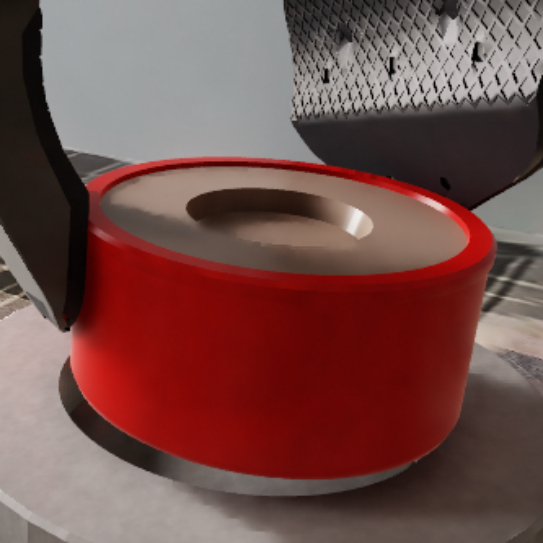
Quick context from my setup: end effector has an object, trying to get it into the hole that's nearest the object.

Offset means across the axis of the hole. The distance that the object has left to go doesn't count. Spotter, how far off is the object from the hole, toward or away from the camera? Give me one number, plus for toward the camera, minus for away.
+3 mm
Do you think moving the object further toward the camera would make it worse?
Yes
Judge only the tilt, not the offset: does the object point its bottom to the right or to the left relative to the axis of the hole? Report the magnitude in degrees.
Left, 1°
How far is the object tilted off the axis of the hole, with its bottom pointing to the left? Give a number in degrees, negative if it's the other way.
+1
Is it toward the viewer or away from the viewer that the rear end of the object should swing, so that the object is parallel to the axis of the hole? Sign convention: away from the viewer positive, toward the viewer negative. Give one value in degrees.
-1
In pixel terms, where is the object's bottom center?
(258, 378)
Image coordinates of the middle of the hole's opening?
(244, 385)
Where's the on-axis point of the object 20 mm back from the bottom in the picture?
(274, 241)
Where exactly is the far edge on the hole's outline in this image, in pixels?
(251, 310)
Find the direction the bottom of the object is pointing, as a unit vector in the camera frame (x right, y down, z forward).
[-0.04, 0.94, 0.34]
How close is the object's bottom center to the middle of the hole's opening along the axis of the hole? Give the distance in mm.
3 mm
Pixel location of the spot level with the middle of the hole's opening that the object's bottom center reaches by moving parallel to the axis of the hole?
(256, 399)
